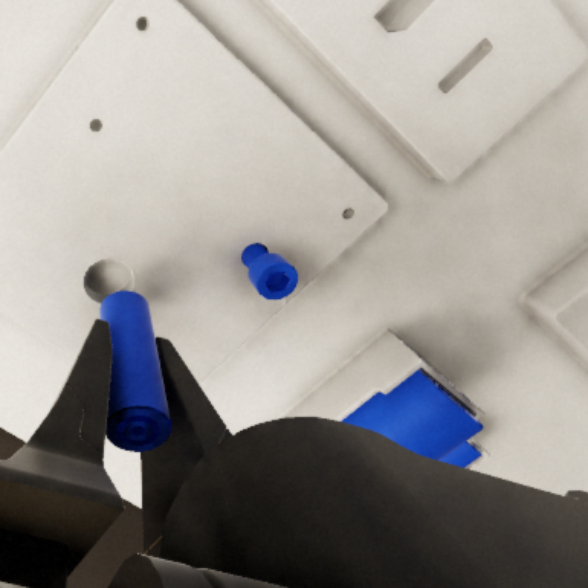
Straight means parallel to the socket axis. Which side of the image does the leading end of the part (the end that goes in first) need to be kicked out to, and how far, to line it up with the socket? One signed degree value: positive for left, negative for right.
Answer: 5°

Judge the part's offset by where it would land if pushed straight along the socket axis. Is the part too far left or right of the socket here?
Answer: right

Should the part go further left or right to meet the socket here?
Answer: left

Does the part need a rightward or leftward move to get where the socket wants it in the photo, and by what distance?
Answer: Leftward, 3 mm

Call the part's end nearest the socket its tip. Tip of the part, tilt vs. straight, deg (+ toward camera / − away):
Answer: 5°

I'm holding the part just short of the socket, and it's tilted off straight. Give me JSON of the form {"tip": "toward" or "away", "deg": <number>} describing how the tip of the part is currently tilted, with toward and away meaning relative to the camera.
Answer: {"tip": "toward", "deg": 5}

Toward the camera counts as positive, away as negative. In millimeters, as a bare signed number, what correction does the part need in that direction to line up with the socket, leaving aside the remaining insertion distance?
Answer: 5

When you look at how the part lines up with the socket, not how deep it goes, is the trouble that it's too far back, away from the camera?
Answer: Yes

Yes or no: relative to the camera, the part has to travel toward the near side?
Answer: Yes
